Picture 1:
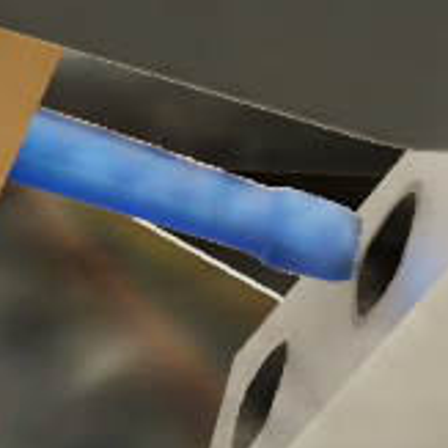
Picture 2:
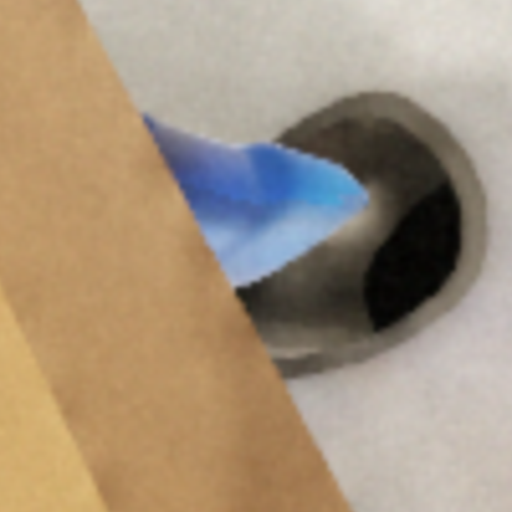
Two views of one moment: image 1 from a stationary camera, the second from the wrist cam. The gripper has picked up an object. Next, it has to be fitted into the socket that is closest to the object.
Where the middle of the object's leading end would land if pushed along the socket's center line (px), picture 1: (381, 261)
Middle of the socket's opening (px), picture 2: (330, 239)
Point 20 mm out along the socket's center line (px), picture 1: (179, 147)
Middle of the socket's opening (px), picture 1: (384, 256)
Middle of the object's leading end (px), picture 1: (362, 251)

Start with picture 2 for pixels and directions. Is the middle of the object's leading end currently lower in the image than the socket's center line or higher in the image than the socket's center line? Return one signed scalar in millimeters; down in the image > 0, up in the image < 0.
-0.1
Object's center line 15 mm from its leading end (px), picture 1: (197, 201)
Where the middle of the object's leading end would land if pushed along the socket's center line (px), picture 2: (321, 235)

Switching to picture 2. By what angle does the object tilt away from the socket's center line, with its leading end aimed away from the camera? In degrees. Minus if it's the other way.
-11
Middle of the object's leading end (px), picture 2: (308, 232)
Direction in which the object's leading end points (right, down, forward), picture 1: [0.91, 0.27, 0.31]
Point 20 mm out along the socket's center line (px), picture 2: (161, 206)
